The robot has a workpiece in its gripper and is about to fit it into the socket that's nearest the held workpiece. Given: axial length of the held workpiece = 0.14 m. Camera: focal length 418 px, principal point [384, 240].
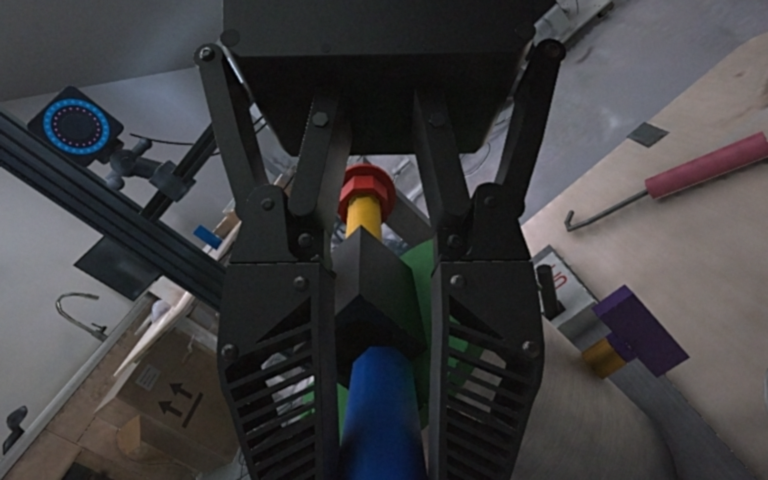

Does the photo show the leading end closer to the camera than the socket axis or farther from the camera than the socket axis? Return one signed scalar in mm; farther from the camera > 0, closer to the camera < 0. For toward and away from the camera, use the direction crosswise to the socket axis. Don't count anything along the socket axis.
4.5

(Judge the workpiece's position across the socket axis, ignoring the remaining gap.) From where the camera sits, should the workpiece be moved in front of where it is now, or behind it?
in front

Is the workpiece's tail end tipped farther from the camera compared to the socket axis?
no

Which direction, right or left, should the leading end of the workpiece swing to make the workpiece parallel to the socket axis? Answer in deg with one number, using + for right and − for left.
-1.8

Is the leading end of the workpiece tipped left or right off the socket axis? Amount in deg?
right, 1.8 degrees
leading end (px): [382, 372]
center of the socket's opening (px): [361, 351]
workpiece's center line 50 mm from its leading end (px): [381, 460]

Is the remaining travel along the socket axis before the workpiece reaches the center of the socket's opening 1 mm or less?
no
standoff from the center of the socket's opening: 7.1 mm
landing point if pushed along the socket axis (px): [381, 359]
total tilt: 16.2 degrees
